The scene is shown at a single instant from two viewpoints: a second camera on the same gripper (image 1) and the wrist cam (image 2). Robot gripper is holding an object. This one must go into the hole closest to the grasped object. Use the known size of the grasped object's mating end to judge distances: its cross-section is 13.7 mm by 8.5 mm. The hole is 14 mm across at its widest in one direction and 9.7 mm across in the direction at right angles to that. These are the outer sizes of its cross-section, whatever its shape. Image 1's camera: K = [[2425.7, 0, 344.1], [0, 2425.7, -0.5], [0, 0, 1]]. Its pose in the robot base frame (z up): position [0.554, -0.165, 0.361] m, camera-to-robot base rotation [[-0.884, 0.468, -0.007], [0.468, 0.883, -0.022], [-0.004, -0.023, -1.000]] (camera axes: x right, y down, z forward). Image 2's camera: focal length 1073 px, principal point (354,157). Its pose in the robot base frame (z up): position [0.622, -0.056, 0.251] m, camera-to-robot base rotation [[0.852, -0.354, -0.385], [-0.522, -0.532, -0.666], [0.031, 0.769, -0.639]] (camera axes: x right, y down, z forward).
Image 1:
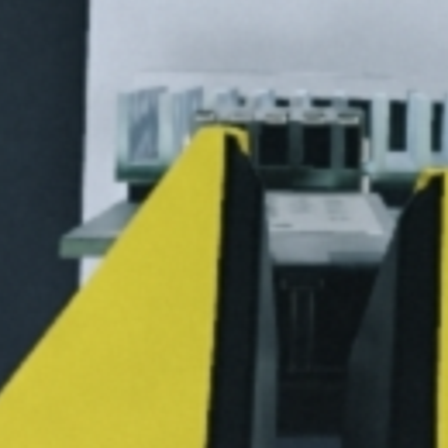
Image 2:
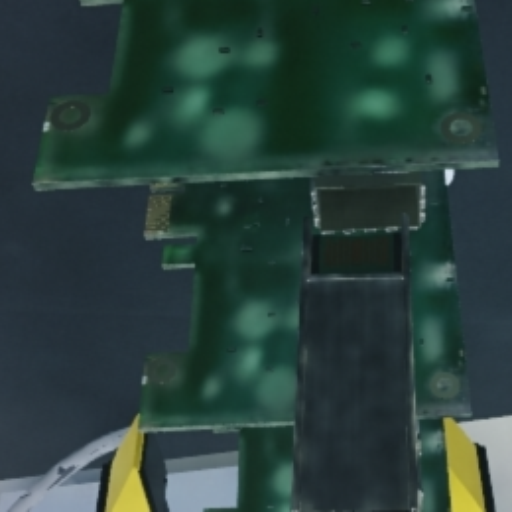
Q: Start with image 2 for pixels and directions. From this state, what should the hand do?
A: Swing the object's back end 2 degrees right, pivoting on its leading end. Move the object 1.7 mm right and 4.5 mm to the far side. Then guide it straight in.
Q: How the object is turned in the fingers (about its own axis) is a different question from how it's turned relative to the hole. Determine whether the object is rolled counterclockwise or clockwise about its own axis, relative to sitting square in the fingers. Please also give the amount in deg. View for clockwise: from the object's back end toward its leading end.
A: 5 degrees counterclockwise
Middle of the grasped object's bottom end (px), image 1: (292,244)
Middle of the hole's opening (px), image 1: (275,182)
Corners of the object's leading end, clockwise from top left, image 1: (206,189), (379,192), (377,298), (205,296)
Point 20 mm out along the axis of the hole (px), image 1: (266,196)
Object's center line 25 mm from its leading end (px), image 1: (295,277)
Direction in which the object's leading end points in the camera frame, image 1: [-0.03, 0.01, 1.00]
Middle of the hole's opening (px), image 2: (369,208)
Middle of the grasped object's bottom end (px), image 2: (357,229)
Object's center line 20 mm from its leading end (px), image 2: (356,364)
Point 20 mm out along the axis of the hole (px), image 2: (375,334)
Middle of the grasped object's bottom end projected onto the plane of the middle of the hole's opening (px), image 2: (355,188)
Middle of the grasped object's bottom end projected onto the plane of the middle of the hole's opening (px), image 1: (294,237)
